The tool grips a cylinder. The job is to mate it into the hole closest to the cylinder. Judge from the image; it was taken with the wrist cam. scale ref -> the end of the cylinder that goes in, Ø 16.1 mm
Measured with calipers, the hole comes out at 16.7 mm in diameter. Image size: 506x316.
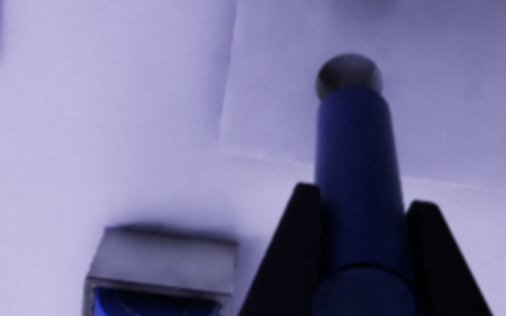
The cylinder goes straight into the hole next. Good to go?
Not yet. Swing the cylinder's tail end 4.4 degrees to the right and 4.2 degrees nearer to the camera, pivoting on its leading end. Move the cylinder 3.7 mm further from the camera. Then guide it straight in.

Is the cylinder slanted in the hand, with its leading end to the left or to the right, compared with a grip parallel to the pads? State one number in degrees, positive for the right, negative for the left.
+1.7
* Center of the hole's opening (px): [349, 84]
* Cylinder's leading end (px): [353, 116]
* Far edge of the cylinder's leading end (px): [359, 146]
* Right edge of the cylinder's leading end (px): [390, 110]
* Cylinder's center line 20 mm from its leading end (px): [357, 176]
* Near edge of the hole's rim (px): [343, 54]
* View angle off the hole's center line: 26.5 degrees
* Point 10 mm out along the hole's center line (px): [353, 103]
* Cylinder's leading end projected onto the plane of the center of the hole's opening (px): [345, 71]
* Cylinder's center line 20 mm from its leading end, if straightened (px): [363, 168]
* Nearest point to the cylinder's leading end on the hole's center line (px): [358, 130]
